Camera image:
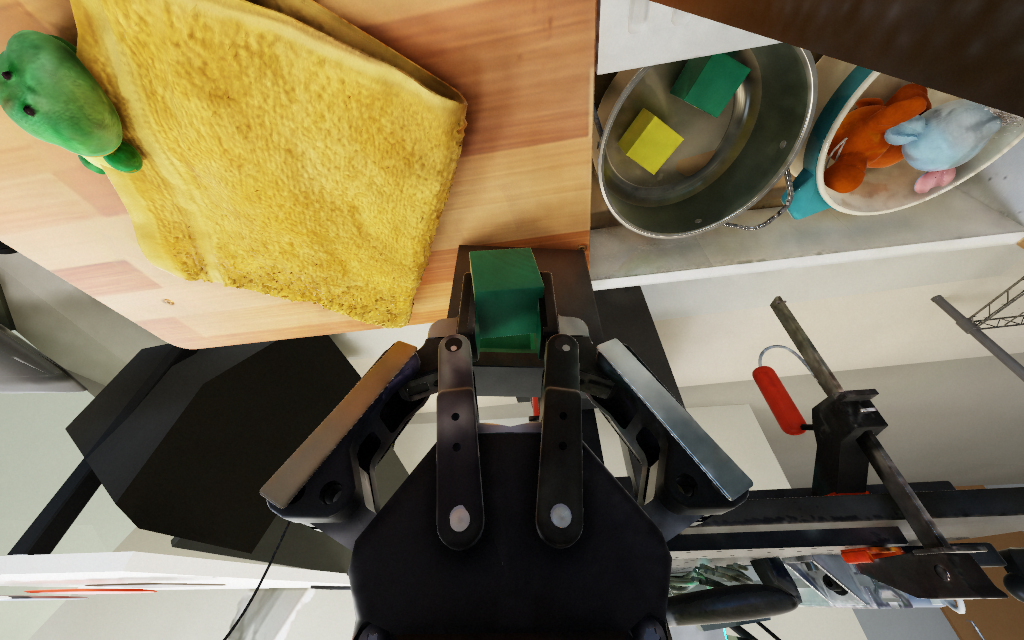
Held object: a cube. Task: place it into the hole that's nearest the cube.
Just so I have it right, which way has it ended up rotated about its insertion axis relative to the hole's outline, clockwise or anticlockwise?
Anticlockwise
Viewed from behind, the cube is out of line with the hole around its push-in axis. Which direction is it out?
Counterclockwise
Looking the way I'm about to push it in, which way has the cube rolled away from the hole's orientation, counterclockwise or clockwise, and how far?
Counterclockwise, 9.0°.
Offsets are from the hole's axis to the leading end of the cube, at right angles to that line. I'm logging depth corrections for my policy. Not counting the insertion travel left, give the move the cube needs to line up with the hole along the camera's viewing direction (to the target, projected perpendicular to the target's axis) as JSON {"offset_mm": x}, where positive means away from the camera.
{"offset_mm": 8.9}
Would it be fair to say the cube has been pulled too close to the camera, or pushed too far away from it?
pulled
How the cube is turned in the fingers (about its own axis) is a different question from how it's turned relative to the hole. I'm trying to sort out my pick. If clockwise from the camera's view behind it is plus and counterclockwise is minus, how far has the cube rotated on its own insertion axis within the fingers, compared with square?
-8.3°
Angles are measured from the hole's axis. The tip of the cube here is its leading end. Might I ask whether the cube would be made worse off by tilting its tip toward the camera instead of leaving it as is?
Yes
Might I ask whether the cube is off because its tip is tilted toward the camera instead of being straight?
Yes
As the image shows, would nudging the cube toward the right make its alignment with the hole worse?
No
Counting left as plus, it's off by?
1.4 mm
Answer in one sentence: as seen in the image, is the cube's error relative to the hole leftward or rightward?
Its error is leftward.
